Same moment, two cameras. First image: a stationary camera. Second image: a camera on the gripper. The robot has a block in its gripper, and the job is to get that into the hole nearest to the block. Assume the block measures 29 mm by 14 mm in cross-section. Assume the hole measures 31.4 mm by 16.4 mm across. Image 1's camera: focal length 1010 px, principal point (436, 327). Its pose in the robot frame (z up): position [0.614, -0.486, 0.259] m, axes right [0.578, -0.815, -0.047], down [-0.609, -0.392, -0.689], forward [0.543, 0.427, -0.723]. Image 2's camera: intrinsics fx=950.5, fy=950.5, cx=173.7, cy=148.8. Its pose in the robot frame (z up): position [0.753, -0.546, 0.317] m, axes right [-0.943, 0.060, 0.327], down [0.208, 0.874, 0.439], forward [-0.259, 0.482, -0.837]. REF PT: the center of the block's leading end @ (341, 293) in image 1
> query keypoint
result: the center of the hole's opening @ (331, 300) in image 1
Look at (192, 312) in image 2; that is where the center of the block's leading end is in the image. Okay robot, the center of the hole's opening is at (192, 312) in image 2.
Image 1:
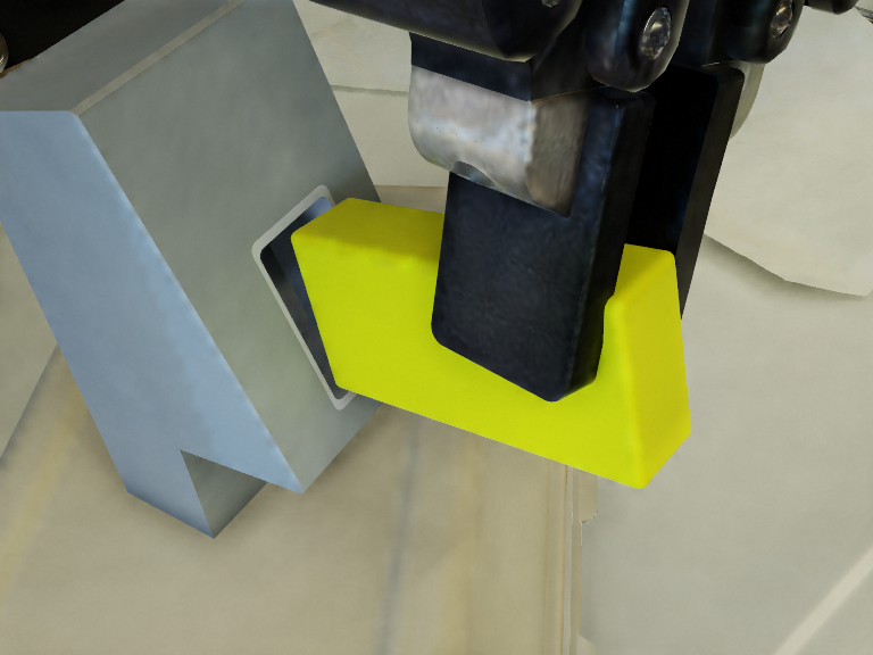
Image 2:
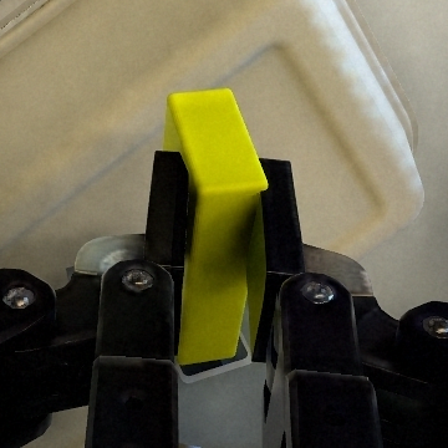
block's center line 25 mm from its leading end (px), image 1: (458, 323)
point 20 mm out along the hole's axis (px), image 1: (421, 316)
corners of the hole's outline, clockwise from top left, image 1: (257, 253), (325, 192), (395, 341), (337, 403)
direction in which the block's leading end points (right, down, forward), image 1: [-0.75, -0.20, 0.63]
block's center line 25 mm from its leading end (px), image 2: (201, 245)
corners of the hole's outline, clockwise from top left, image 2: (139, 271), (200, 254), (249, 357), (184, 377)
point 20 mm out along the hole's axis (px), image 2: (198, 264)
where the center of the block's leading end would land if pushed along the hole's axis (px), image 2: (191, 317)
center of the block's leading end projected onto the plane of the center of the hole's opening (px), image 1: (331, 291)
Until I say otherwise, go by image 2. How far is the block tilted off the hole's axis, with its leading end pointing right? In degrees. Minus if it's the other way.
0
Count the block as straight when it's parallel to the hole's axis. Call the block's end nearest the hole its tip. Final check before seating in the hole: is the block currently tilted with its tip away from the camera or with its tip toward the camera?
It is tilted with its tip 4° toward the camera.
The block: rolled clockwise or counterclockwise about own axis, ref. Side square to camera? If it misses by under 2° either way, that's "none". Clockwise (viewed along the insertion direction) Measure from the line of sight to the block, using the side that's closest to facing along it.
counterclockwise
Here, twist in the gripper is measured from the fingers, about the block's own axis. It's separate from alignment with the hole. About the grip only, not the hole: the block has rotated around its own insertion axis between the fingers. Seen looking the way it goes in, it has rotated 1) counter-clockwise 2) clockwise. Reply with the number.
1
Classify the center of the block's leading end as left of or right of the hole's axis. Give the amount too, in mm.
0.0 mm
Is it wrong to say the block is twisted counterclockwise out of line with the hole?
Yes
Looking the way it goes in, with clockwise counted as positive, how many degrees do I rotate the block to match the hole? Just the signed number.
-9
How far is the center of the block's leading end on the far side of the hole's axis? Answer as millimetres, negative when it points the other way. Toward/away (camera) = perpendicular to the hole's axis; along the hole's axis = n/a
-1.5
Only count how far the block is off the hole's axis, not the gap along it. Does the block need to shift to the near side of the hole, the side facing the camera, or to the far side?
far
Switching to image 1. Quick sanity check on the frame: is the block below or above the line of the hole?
Above
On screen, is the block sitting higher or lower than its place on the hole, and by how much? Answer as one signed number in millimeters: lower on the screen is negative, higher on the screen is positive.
+1.5 mm
